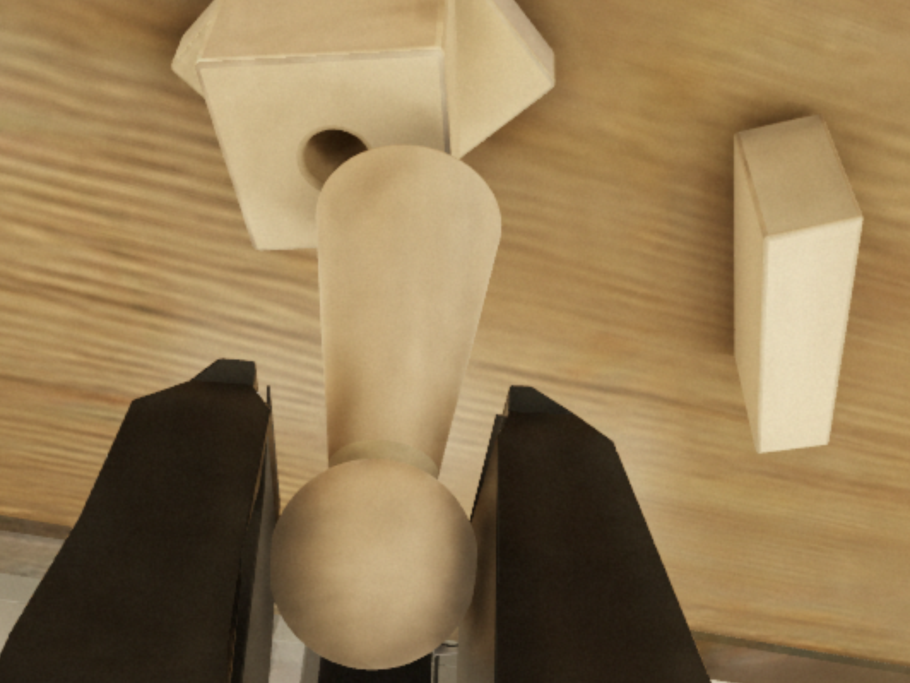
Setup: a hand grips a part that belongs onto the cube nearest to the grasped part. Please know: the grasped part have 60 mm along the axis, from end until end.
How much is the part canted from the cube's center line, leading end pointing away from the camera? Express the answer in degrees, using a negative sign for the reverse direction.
-1.1
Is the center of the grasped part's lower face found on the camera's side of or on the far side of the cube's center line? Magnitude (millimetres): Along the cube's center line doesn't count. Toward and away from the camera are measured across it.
far side, 1.5 mm
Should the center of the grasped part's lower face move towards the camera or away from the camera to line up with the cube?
towards
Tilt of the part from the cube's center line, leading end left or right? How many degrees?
right, 0.7°
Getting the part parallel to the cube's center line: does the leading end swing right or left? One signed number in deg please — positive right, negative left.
-0.7
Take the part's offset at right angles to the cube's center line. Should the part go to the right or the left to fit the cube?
It should go to the left.
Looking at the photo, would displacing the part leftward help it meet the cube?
Yes
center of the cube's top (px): x=336, y=162
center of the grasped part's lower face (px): x=408, y=224
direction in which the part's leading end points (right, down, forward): [0.05, -0.83, 0.55]
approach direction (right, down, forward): [0.04, -0.82, 0.57]
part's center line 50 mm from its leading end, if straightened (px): x=381, y=557
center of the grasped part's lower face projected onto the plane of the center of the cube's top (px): x=412, y=184
